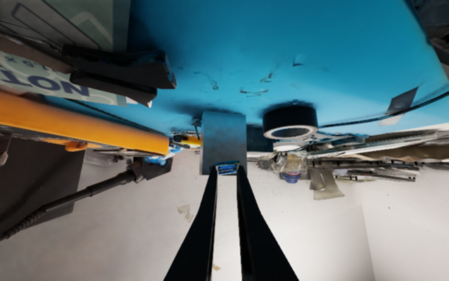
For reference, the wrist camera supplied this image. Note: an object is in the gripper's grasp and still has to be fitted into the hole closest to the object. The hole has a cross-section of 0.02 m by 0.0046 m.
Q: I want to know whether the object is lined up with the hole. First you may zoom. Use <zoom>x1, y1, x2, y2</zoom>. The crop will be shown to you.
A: <zoom>170, 120, 270, 220</zoom>
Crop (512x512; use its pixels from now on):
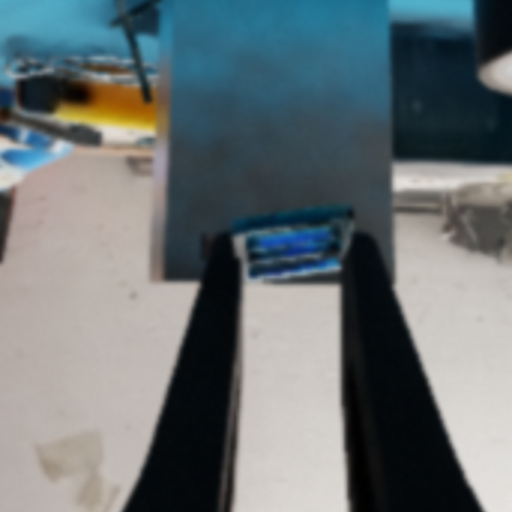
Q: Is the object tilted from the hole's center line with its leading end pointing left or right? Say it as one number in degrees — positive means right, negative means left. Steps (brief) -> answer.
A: Leading end at (292, 270)
30 mm back along its center line: (314, 232)
If it were straight, that would be at (360, 267)
The difference has a component of 42.6 px left
At about 7.91 px/mm, that's 42.6 / 7.91 = 5.4 mm
Its back end leans asin(5.4 / 30) = 10° that way, so its leading end points right
Answer: +10
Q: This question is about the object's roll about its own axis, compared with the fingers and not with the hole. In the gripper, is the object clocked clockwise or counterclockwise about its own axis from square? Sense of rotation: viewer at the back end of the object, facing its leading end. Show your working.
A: Across its leading end, its midline runs from (239, 276) to (344, 263)
Square in the fingers, that would run from (238, 269) to (345, 270)
So it's rolled about 8° counterclockwise
Answer: Counterclockwise
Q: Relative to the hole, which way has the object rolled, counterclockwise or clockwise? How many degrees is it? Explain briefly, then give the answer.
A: Across its leading end, its midline runs from (239, 276) to (344, 263)
Matched to the hole, that would run from (238, 270) to (345, 269)
So it's rolled about 7° counterclockwise
Answer: Counterclockwise, 7°
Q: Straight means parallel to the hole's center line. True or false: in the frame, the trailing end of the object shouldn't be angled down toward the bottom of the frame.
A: False
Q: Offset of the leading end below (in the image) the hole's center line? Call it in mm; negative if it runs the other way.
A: +4.2
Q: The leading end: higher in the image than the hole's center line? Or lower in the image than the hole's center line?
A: Lower
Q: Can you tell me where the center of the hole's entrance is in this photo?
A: (258, 248)
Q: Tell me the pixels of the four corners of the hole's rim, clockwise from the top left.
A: (205, 234), (310, 237), (310, 261), (205, 260)
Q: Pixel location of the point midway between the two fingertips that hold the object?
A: (293, 247)
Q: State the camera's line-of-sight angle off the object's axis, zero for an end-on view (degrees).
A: 10°
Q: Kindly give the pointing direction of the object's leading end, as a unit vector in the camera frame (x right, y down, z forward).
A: [-0.07, 0.35, 0.94]
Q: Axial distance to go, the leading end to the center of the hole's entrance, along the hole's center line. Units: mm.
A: Unclear from nearly end-on: about 13 to 29 mm. A look from the side would help.
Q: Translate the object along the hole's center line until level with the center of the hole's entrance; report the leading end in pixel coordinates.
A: (257, 271)
